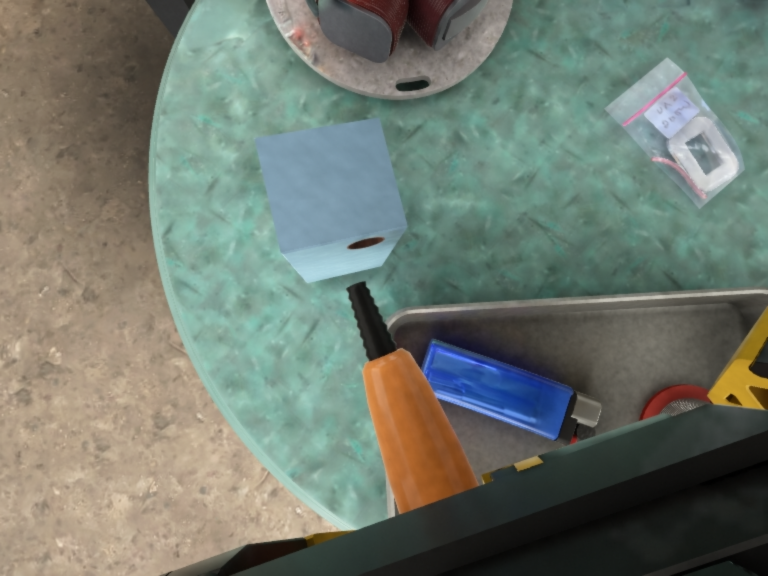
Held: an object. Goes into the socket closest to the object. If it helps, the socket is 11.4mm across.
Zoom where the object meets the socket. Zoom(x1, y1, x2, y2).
zoom(240, 210, 440, 410)
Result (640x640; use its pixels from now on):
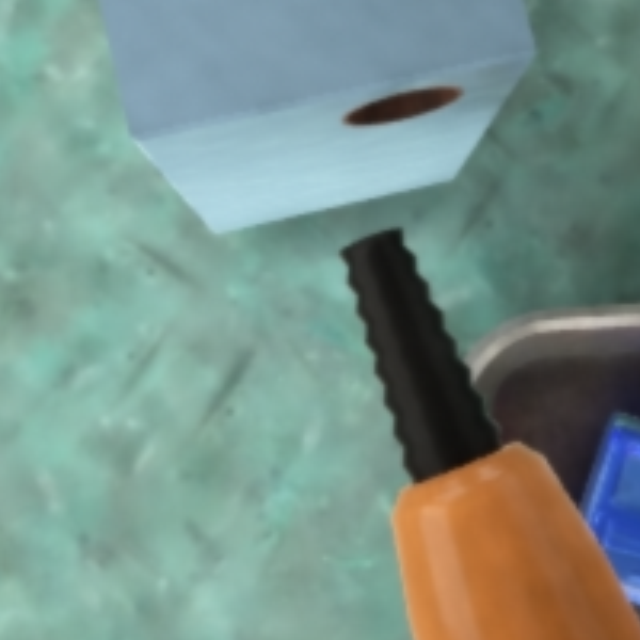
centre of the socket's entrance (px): (402, 107)
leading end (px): (369, 237)
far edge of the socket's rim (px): (404, 119)
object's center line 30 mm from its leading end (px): (484, 532)
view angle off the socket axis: 77.6 degrees
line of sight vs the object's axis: 79.1 degrees
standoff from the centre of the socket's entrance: 12.2 mm
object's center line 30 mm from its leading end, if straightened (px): (443, 542)
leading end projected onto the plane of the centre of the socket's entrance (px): (339, 117)
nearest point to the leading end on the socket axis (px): (432, 224)
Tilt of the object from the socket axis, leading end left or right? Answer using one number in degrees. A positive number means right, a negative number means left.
-7.5
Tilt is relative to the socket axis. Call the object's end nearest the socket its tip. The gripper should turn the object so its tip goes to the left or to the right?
So the tip goes to the right.
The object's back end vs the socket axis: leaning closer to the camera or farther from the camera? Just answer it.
closer
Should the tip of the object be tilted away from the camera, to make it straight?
No
